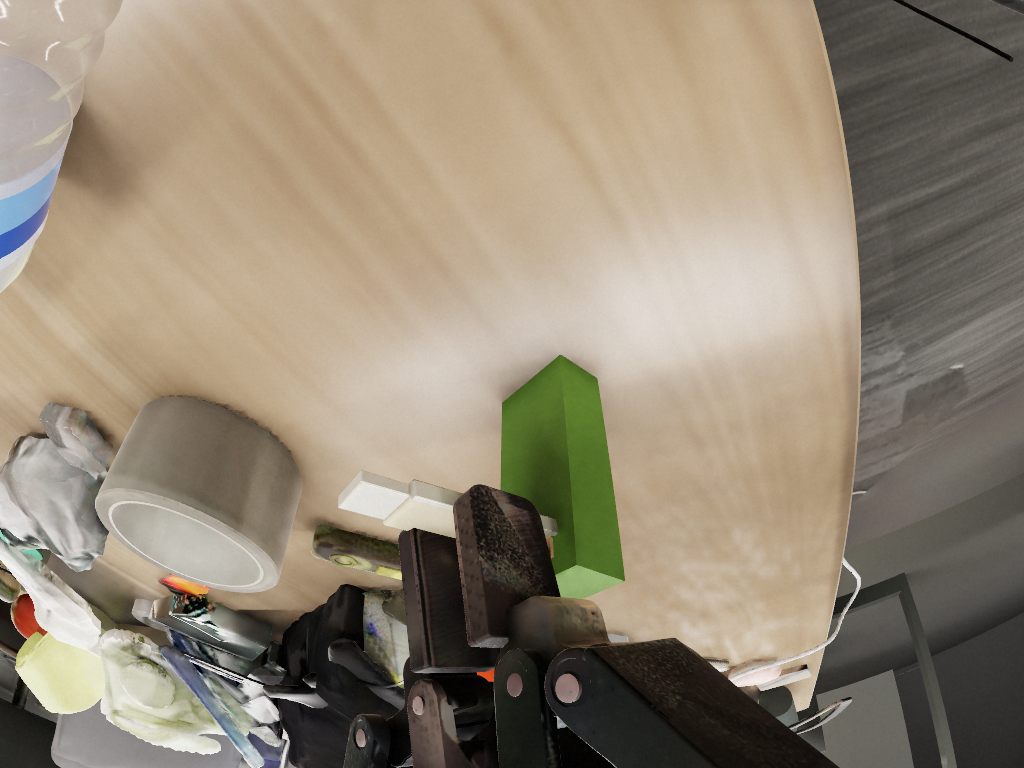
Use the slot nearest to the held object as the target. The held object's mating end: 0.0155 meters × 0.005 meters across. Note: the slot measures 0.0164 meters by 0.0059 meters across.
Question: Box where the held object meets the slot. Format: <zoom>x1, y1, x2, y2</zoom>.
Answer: <zoom>390, 420, 680, 710</zoom>
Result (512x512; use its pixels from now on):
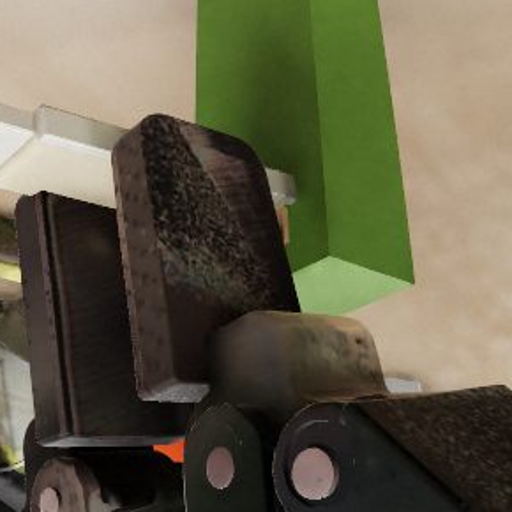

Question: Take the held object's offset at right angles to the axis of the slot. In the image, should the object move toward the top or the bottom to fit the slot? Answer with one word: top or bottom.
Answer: bottom

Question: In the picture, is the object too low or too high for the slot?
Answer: It's too high in the picture.

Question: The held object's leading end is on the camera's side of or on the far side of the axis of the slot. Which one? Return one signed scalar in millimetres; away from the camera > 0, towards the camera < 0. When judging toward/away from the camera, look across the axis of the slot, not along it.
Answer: -1

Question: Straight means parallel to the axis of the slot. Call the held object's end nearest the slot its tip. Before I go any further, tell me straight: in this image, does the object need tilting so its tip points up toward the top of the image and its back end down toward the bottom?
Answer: No

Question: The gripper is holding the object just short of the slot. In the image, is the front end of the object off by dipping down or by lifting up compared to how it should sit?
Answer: up

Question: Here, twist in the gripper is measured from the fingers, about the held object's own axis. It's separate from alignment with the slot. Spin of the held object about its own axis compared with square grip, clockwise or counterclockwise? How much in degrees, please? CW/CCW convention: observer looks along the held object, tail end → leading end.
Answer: 1° counterclockwise

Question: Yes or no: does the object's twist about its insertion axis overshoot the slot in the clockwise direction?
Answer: No

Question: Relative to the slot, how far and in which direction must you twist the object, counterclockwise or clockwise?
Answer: Twist it 6° clockwise.

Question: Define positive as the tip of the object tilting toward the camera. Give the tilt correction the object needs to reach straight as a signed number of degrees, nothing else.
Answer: 5

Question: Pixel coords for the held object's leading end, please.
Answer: (262, 208)

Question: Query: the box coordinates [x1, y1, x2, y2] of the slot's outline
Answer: [213, 210, 283, 270]

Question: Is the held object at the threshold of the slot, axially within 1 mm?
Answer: Yes

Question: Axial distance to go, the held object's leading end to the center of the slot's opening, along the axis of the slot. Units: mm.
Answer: 0 mm

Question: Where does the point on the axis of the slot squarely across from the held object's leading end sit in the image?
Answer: (245, 242)
